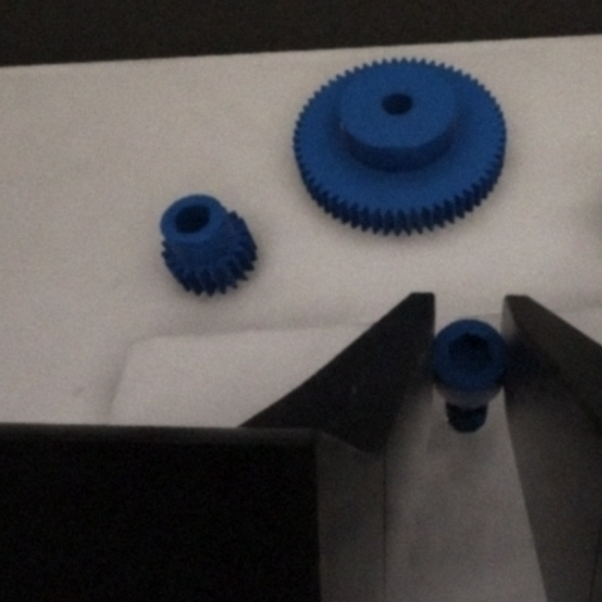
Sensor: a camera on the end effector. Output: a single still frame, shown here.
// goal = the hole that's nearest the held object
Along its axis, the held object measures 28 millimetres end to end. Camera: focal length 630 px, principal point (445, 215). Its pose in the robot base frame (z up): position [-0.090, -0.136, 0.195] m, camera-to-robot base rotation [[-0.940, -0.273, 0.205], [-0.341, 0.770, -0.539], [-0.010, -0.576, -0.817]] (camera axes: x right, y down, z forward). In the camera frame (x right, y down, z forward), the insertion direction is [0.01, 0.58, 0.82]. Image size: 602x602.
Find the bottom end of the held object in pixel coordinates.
(466, 412)

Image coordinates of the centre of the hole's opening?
(465, 411)

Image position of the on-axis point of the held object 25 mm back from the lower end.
(468, 361)

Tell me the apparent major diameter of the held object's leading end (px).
42 px

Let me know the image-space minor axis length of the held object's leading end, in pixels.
40 px

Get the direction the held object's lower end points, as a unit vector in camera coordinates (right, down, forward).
[0.01, 0.59, 0.81]

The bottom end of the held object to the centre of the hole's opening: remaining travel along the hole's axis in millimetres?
8.2 mm

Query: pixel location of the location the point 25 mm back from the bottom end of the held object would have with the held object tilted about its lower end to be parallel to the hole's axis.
(469, 363)

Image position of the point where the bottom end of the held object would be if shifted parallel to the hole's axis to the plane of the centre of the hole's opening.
(465, 424)

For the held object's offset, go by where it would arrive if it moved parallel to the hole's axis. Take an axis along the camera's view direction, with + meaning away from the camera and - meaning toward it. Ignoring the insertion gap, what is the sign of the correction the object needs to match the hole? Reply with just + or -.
+

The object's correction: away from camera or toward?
Away from the camera.

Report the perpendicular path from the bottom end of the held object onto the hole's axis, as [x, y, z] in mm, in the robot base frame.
[1.0, -2.6, 0.0]

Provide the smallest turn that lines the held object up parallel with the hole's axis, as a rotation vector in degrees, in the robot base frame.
[-1, 0, 0]

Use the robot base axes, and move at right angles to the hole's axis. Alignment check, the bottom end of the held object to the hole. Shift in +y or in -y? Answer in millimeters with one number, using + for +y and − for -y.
-2.6

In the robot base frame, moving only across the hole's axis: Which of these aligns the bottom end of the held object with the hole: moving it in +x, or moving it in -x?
+x
